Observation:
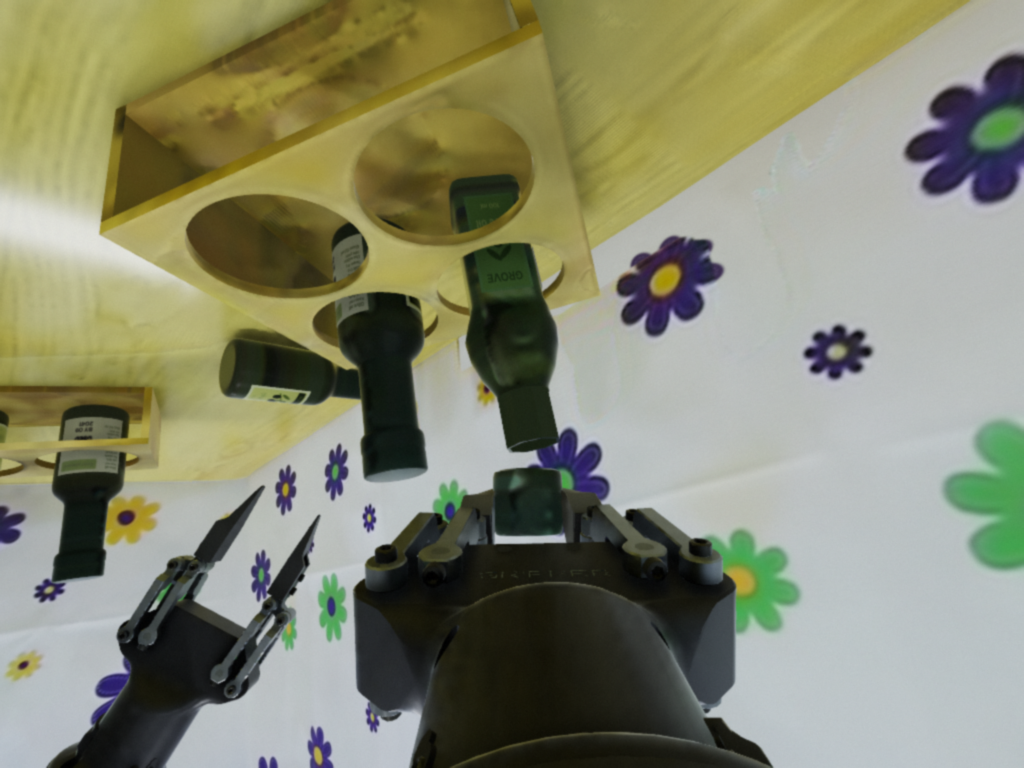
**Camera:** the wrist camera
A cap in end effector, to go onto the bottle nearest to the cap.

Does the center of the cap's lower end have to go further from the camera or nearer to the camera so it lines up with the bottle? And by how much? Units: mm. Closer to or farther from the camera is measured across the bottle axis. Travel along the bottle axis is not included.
Hard to tell from this view: somewhere between 5.0 mm nearer and 5.0 mm further. I'd look again from closer, or from another side.

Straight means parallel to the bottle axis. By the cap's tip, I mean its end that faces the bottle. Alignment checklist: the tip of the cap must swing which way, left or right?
left

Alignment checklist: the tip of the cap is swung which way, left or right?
right

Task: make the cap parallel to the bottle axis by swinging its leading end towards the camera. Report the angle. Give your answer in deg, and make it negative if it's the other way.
-4

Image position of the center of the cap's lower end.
(527, 470)

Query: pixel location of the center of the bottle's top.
(533, 445)

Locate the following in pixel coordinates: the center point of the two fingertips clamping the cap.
(526, 494)

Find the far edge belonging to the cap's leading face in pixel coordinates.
(528, 473)

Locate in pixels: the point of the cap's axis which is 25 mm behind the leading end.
(528, 526)

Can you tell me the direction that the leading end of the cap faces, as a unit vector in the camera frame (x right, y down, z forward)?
[-0.02, -0.96, 0.27]

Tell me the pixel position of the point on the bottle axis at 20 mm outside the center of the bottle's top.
(542, 487)

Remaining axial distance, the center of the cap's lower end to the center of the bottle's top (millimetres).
10.8 mm

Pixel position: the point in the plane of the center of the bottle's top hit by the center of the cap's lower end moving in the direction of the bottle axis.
(522, 447)

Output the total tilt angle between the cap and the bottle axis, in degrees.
11°
